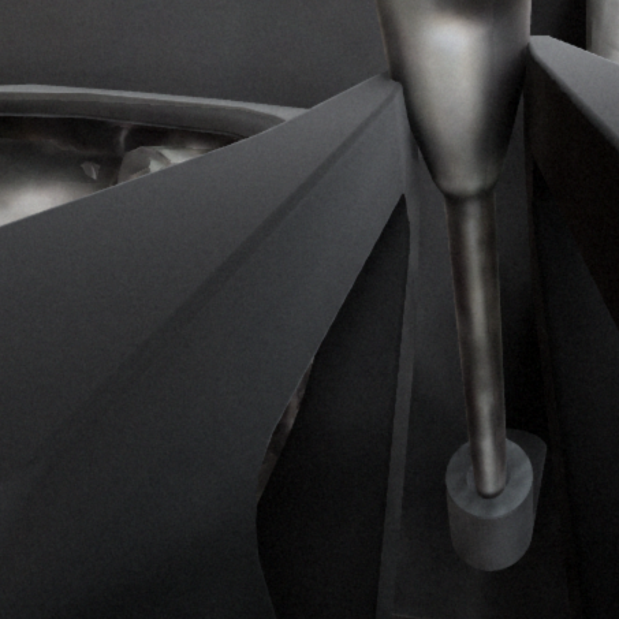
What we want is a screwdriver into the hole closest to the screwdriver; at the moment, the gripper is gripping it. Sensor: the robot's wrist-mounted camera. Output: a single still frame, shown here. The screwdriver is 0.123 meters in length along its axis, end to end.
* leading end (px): [491, 487]
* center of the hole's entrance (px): [489, 475]
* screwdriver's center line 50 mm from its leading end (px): [480, 312]
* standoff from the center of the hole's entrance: 1 mm
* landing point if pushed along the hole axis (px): [491, 491]
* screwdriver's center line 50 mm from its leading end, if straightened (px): [483, 298]
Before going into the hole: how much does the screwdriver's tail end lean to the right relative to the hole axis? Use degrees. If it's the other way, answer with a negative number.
-0.6
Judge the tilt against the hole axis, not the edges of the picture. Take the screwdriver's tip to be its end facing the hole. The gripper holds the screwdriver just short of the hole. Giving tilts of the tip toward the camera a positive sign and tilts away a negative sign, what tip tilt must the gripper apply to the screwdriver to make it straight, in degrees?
+2.7°
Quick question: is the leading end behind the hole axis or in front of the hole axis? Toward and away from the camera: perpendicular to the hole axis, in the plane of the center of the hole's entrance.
in front
